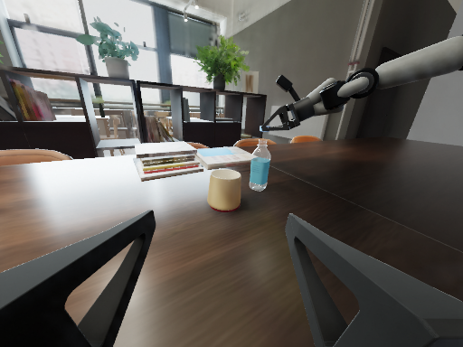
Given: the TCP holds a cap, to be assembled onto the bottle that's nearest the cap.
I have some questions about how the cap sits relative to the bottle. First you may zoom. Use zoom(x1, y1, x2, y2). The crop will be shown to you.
zoom(210, 80, 310, 180)
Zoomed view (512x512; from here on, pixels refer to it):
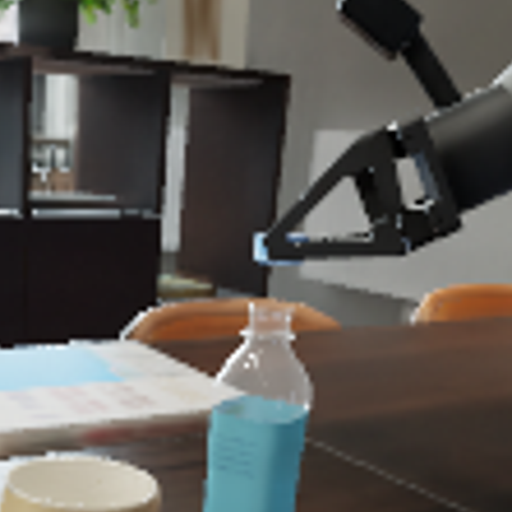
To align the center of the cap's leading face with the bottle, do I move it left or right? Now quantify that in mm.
Unclear from this view: somewhere between 12.0 mm left and 0.0 mm. I'd look again from closer, or from another side.
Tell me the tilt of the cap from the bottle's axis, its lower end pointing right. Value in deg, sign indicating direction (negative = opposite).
0.2
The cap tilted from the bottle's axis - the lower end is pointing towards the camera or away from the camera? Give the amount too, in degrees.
Towards, 0.7°
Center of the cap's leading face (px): (279, 261)
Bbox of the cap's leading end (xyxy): [254, 258, 304, 264]
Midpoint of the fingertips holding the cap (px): (266, 248)
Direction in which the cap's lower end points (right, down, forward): [-0.04, 0.94, 0.34]
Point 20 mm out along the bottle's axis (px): (274, 274)
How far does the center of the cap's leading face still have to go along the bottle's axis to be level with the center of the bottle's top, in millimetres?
Can't tell exactly from this far: roughly 0 to 48 mm. A closer look would settle it.
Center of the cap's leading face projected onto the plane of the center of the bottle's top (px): (274, 306)
